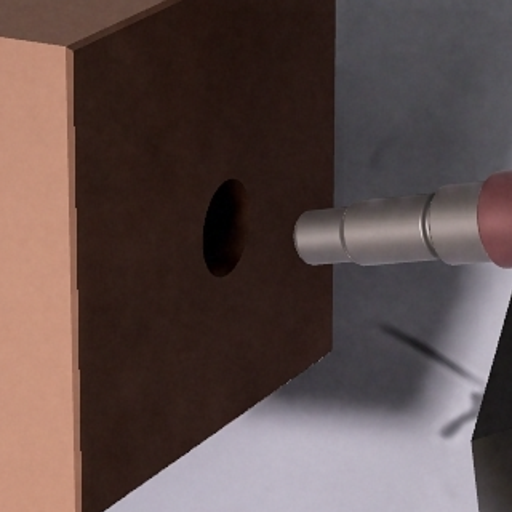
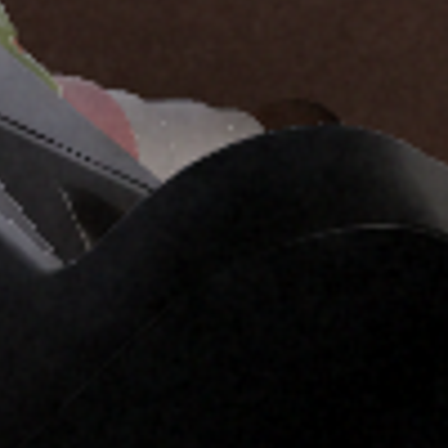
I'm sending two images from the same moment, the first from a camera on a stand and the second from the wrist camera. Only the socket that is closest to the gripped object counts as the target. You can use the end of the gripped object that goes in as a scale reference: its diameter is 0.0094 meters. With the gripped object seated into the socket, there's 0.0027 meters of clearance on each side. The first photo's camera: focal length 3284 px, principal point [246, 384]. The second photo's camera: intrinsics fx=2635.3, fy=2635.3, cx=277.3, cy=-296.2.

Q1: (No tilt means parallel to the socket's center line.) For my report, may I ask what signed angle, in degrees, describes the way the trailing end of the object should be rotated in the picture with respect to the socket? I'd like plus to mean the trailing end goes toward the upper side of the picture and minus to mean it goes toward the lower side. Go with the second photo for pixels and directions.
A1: +11°
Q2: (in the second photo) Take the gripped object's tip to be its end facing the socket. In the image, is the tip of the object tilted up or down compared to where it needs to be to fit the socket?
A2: up
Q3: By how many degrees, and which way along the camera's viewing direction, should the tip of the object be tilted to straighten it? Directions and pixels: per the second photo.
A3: 11° toward the camera
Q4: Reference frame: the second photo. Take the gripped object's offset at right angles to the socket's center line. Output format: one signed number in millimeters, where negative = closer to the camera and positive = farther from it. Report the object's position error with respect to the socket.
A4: -2.8
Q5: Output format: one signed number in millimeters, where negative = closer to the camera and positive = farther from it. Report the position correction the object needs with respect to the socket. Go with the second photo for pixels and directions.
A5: 2.8
